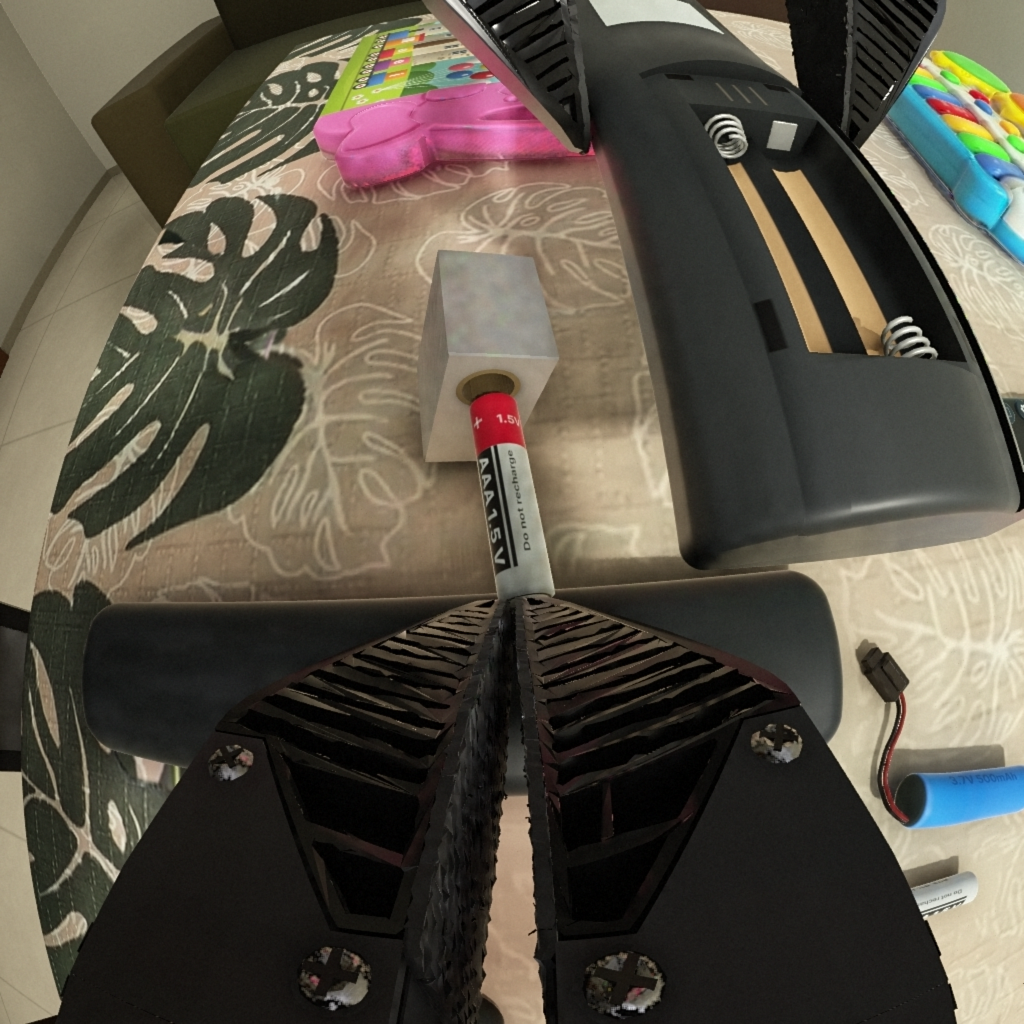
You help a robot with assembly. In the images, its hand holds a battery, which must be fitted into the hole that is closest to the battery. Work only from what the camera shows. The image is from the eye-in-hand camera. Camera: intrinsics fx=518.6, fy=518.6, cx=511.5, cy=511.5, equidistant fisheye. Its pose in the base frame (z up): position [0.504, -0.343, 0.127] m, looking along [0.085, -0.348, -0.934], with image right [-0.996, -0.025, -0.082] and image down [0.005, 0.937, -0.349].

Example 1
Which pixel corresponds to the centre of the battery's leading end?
[492, 402]

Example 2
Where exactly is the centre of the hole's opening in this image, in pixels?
[488, 389]

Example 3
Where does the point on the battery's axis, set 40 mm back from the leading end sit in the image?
[523, 578]

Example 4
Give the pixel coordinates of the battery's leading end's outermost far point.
[494, 415]

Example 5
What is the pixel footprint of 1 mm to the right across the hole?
4.7

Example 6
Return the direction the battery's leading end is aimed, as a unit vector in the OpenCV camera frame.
[-0.16, -0.90, 0.41]

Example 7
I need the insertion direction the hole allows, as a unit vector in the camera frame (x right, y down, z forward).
[-0.15, -0.92, 0.36]

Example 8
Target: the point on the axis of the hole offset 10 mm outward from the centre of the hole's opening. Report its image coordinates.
[494, 428]

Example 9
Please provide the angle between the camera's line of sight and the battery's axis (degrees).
53 degrees

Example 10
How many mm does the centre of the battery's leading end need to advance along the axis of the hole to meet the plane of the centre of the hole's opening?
1.8 mm

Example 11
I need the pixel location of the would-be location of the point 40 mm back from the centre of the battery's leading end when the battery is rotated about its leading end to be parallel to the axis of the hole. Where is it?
[520, 582]

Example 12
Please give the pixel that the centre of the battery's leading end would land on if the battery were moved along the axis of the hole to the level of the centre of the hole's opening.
[491, 395]

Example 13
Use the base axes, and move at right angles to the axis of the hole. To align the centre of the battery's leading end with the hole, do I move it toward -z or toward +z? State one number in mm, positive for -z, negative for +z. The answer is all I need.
-2.5

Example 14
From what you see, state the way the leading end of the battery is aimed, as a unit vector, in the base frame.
[0.19, -0.98, -0.06]

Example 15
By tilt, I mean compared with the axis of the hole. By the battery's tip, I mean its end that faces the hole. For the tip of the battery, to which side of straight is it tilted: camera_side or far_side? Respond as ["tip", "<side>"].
["tip", "far_side"]

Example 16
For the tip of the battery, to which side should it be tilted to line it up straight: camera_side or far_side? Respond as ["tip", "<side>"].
["tip", "camera_side"]

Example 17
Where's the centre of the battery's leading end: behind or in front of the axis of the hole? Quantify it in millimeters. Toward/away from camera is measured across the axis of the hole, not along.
Behind, 2.5 mm

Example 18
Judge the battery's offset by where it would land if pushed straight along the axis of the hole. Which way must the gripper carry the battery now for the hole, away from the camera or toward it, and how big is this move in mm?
Toward the camera, 2.5 mm.

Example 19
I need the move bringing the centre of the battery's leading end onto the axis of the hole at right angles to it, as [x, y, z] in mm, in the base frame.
[0.3, 0.1, 2.5]
